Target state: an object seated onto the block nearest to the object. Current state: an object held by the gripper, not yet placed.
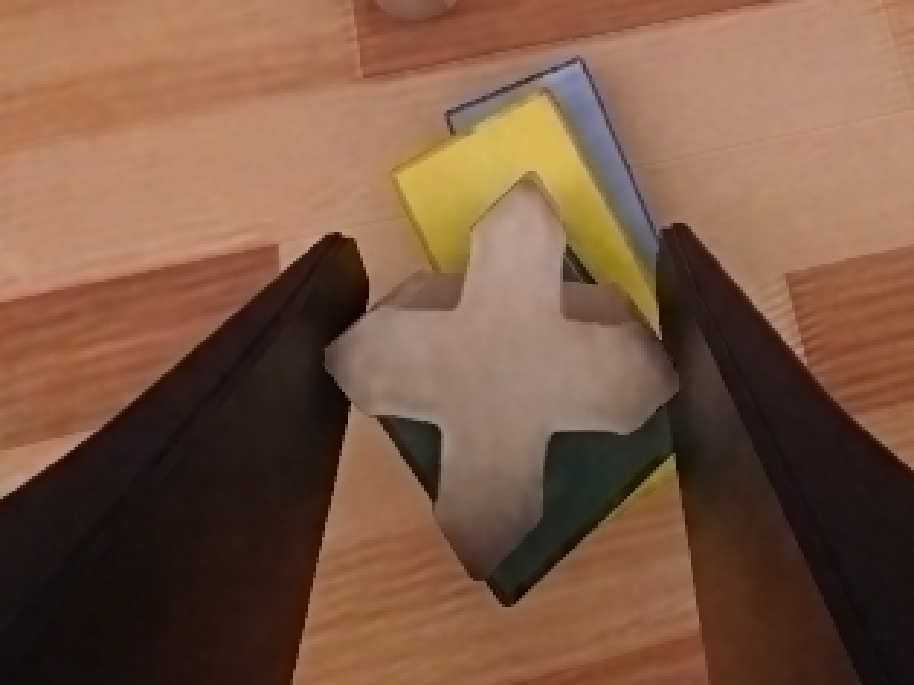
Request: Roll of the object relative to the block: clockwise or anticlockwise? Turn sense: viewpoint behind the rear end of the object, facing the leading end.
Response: Anticlockwise
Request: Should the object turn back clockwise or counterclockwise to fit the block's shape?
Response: clockwise
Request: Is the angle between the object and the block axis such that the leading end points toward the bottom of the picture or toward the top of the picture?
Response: Up
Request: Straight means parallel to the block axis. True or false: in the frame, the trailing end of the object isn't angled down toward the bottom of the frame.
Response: False
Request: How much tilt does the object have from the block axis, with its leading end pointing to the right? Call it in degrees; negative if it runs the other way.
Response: 1
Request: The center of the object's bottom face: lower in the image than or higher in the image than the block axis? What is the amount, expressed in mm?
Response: 10 mm higher
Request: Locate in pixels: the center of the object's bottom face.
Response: (514, 317)
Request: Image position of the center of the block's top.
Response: (531, 410)
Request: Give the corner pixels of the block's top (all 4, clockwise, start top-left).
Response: (355, 392), (554, 225), (705, 428), (505, 618)
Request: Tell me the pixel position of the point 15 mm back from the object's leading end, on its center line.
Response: (507, 344)
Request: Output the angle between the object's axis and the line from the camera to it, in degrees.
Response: 10
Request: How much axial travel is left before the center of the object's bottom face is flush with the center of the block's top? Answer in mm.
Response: Hard to tell when looking along the axis: probably 0 to 6 mm. A side view would help.
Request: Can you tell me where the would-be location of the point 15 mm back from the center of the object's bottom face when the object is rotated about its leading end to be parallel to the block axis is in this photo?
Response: (509, 340)
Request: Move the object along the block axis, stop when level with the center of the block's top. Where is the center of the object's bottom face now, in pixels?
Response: (514, 316)
